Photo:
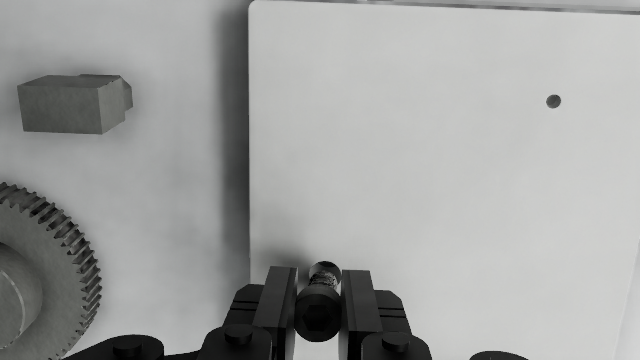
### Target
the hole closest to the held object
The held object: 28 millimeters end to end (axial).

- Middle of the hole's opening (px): (325, 275)
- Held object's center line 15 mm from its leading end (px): (320, 300)
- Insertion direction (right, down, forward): [0.09, -0.33, 0.94]
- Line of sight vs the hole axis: 29°
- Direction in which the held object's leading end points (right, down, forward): [0.06, -0.13, 0.99]
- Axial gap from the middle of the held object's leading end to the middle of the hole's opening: 1.1 mm
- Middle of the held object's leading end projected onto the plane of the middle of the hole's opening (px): (323, 281)
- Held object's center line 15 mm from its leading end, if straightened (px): (318, 312)

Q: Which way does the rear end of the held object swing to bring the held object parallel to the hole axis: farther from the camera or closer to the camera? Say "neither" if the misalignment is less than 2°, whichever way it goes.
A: Farther

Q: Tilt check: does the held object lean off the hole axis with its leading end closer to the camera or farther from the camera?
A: Farther

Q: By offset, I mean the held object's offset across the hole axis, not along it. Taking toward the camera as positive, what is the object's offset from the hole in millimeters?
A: -2.0 mm

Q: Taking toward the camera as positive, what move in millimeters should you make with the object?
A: 2.0 mm
